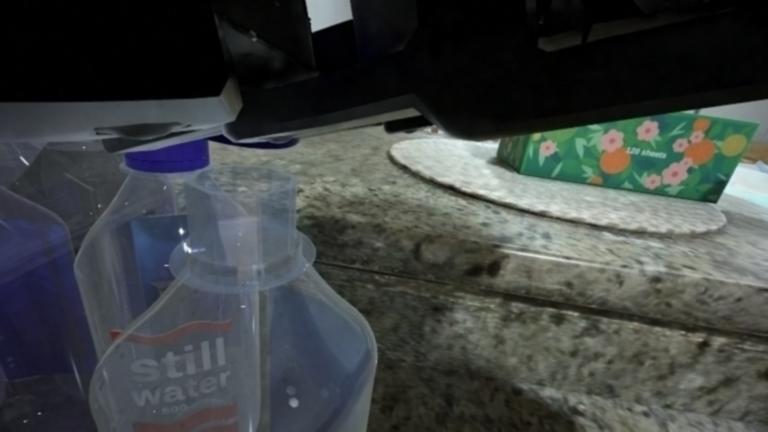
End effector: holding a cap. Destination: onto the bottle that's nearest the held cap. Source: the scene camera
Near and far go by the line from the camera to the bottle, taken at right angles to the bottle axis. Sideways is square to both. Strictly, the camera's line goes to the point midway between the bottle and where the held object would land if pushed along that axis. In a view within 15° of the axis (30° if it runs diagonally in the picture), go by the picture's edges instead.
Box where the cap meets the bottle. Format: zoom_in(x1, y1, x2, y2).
zoom_in(90, 30, 320, 260)
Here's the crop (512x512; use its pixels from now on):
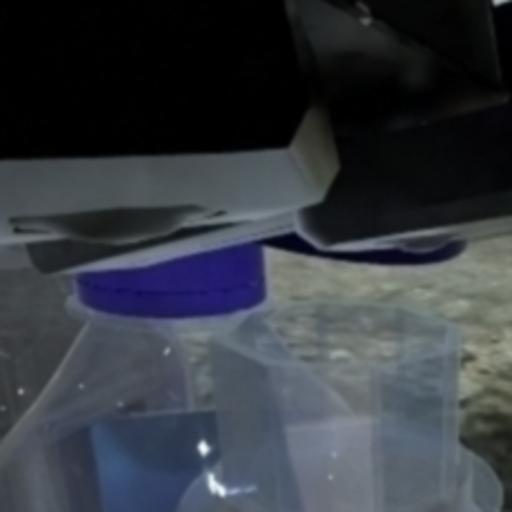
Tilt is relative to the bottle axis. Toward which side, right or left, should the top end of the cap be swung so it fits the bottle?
left
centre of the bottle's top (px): (346, 329)
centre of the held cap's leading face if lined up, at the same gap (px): (343, 221)
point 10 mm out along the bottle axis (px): (343, 229)
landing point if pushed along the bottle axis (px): (323, 315)
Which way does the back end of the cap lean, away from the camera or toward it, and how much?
Toward the camera, 6 degrees.
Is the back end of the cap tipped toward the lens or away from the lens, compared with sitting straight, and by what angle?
Toward the lens, 6°
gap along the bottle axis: 10.8 mm
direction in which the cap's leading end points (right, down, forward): [-0.30, 0.87, 0.40]
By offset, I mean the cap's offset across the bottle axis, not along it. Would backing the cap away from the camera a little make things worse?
Yes
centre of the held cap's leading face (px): (318, 211)
